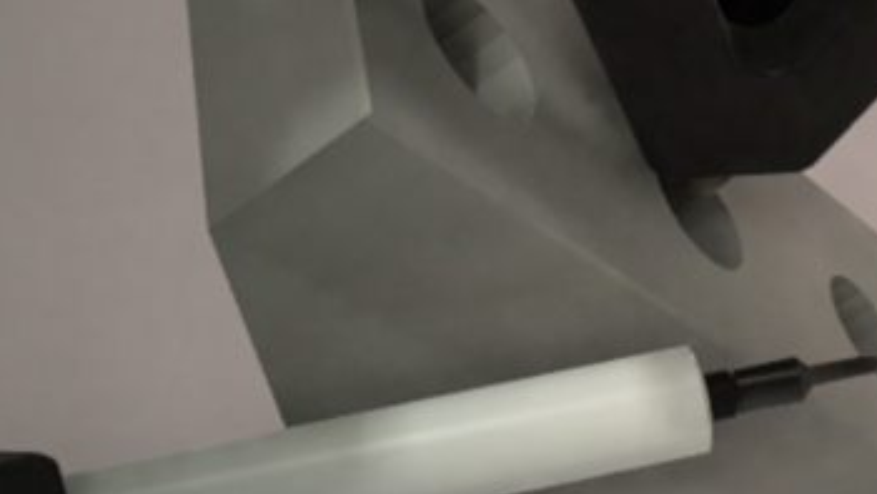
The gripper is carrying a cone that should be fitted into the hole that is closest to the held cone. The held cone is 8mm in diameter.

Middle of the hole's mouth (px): (699, 208)
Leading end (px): (683, 160)
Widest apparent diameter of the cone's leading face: 89 px
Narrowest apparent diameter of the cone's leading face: 40 px
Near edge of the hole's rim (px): (678, 223)
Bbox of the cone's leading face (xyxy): [650, 125, 716, 196]
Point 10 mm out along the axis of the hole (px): (789, 150)
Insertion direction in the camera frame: [-0.81, 0.48, 0.34]
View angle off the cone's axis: 63°
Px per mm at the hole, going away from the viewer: 3.8
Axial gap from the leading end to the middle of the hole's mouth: 1 mm
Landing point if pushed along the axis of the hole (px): (674, 167)
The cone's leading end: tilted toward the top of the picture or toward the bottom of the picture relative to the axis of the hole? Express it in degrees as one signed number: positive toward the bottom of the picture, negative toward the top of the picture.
7
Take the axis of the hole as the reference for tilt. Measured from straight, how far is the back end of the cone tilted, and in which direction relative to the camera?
8°, toward the camera
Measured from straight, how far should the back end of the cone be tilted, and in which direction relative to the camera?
8°, away from the camera
